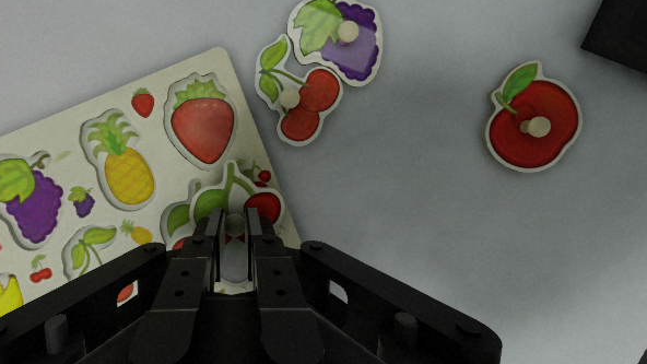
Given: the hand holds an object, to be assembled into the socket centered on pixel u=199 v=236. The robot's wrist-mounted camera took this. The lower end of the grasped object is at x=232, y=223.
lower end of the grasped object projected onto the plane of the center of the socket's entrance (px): x=233, y=213
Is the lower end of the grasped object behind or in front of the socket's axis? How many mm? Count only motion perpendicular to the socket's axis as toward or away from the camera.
in front, 21.6 mm
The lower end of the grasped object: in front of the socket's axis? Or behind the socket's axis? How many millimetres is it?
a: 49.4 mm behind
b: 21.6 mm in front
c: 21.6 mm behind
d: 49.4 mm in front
b
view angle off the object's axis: 20.0°
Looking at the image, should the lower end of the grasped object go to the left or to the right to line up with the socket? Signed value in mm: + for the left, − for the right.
19.0
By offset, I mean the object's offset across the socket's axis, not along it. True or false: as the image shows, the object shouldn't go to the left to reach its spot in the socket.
False
